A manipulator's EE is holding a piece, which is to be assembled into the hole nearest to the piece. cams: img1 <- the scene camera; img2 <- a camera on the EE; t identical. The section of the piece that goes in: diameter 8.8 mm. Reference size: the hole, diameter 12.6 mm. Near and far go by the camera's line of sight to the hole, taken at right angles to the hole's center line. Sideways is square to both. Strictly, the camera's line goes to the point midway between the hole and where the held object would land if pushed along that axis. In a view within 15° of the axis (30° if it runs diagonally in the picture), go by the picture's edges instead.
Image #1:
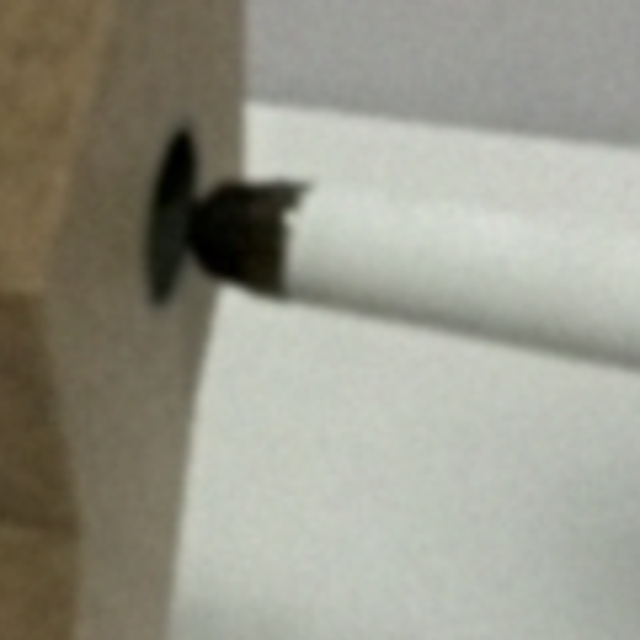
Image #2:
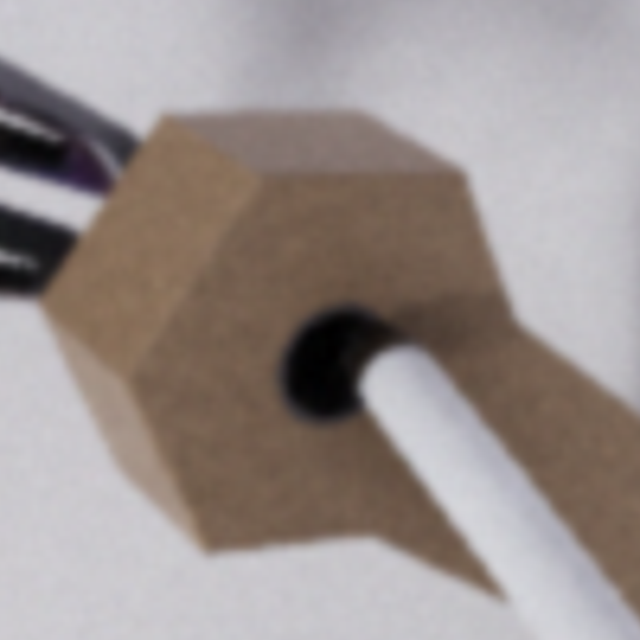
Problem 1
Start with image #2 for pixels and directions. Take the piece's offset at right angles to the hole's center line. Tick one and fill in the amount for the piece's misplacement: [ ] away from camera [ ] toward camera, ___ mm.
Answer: Away from camera, 0.8 mm
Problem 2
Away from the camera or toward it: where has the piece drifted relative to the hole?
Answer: Away from it
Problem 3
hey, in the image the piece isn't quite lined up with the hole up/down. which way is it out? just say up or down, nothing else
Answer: up
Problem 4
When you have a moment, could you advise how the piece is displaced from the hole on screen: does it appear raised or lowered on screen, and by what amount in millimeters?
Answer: Raised, 4.3 mm
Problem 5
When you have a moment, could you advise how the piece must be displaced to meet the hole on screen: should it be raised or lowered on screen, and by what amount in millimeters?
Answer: Lowered, 4.3 mm
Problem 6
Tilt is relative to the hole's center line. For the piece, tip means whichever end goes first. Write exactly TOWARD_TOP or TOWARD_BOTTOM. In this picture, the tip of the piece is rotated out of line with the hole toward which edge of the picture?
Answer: TOWARD_TOP
